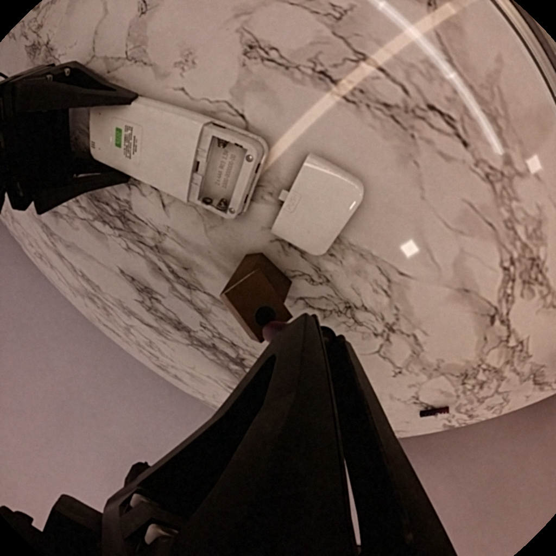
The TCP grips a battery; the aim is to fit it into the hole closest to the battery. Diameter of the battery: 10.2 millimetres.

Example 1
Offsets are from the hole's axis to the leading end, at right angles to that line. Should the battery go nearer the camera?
No
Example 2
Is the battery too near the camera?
Yes
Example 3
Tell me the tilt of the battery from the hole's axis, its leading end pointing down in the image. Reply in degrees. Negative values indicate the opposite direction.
0.0
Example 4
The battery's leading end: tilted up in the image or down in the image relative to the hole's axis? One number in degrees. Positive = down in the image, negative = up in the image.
0.0
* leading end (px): (273, 332)
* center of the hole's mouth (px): (265, 316)
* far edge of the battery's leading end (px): (283, 333)
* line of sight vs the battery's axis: 19.9°
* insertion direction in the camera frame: [-0.34, 0.13, 0.93]
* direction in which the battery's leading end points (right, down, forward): [-0.35, 0.12, 0.93]
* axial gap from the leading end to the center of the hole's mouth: 27.3 mm
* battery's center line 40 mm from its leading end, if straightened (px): (316, 342)
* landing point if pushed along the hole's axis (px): (257, 328)
